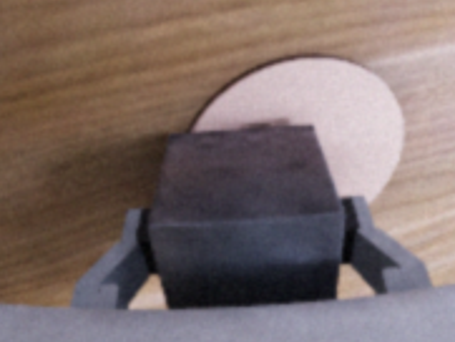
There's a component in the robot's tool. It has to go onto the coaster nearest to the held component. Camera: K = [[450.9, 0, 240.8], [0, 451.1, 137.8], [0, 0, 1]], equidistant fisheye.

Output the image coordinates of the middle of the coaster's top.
(298, 166)
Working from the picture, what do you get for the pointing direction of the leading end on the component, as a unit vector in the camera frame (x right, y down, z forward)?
[-0.02, -0.47, 0.88]
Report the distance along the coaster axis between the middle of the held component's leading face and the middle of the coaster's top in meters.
0.0084 m
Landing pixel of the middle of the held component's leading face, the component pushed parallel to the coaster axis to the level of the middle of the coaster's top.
(241, 176)
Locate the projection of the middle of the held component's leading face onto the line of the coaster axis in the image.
(304, 180)
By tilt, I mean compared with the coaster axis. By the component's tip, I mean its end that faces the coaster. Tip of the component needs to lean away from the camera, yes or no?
No
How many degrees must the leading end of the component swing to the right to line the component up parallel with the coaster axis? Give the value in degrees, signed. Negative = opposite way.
-7
